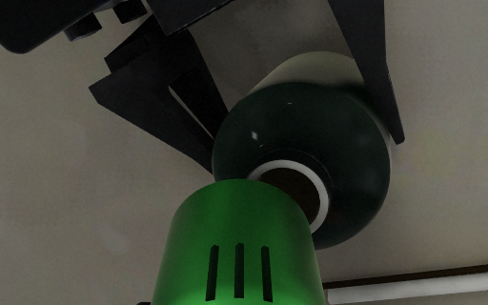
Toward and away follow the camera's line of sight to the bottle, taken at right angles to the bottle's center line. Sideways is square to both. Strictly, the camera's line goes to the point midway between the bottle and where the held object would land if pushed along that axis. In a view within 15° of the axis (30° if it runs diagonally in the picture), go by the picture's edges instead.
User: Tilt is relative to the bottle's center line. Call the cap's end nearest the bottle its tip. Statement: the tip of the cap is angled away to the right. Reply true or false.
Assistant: false

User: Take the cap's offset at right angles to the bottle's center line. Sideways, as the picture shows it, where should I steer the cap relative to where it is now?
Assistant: Further right

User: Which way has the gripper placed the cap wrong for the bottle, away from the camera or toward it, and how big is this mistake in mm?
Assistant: Away from the camera, 5 mm.

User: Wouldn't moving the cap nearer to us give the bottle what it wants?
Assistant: Yes
